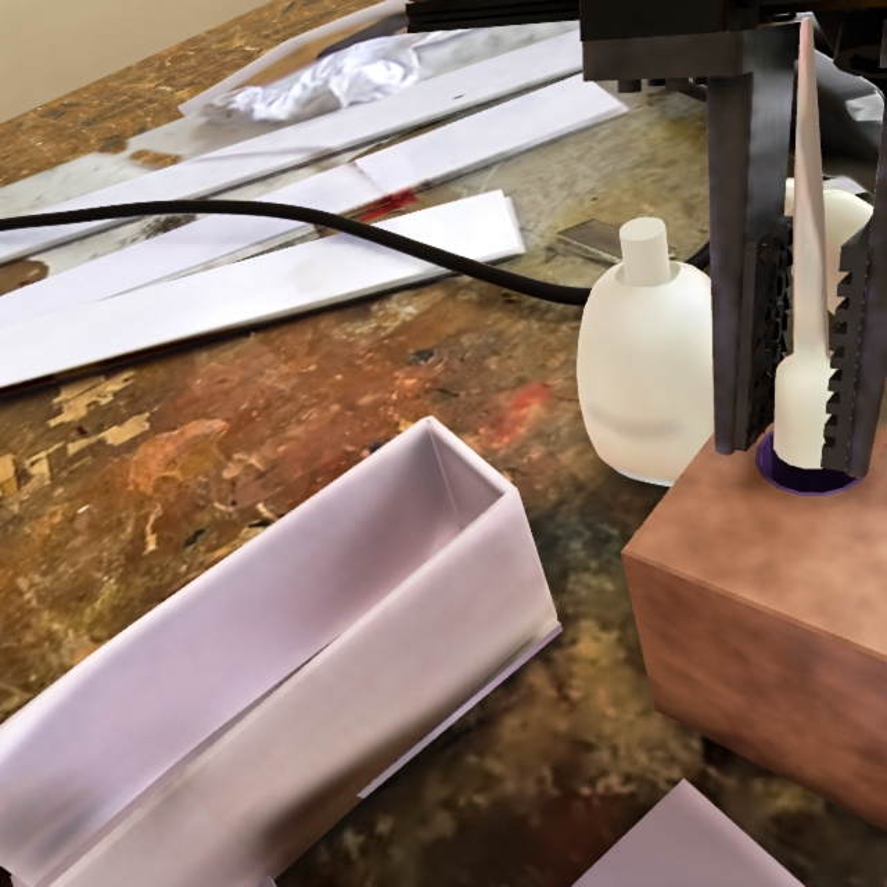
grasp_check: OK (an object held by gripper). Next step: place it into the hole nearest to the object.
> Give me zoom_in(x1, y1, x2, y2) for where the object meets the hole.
zoom_in(457, 110, 887, 540)
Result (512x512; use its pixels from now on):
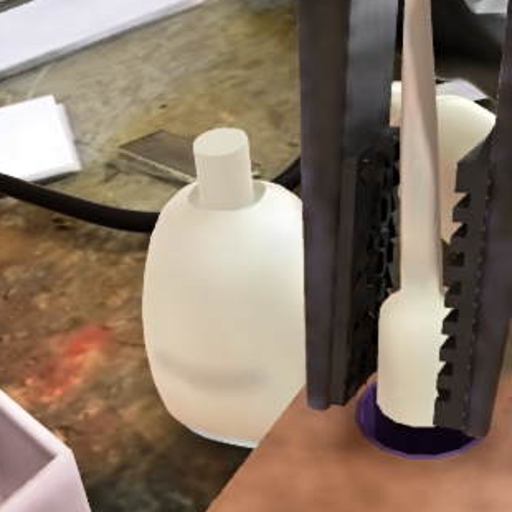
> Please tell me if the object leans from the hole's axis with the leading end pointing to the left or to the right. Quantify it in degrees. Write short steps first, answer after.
Leading end at (424, 398)
50 mm back along its center line: (419, 109)
If it were straight, that would be at (421, 125)
The difference has a component of 1.3 px to the left
At about 8.15 px/mm, that's 1.3 / 8.15 = 0.2 mm
Its top leans asin(0.2 / 50) = 0° that way
So: 0°
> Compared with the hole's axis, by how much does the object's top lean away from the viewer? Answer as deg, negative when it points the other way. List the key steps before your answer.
Leading end at (424, 398)
50 mm back along its center line: (419, 109)
If it were straight, that would be at (421, 125)
The difference has a component of 16.7 px away from the viewer
At about 4.0 px/mm, that's 16.7 / 4.0 = 4.2 mm
Its top leans asin(4.2 / 50) = 5° that way, so its leading end points toward the viewer
So: 5
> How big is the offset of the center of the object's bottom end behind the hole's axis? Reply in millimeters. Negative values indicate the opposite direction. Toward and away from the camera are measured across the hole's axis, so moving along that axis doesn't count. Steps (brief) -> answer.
Leading end at (424, 398), hole at (423, 411)
Gap along the axis ≈ 3.1 mm
Pushed straight in, it lands at (424, 411)
Its miss has a component of 0.0 px toward the viewer
Scale that way ≈ 4.36 px/mm
Offset = 0.0 / 4.36 = 0.0 mm
So: 0.0
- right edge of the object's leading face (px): (473, 397)
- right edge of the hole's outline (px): (489, 411)
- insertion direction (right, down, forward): [0.26, 0.72, 0.65]
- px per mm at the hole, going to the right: 6.7
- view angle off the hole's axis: 45°
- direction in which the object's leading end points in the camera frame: [0.24, 0.77, 0.59]
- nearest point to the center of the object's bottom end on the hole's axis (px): (423, 398)
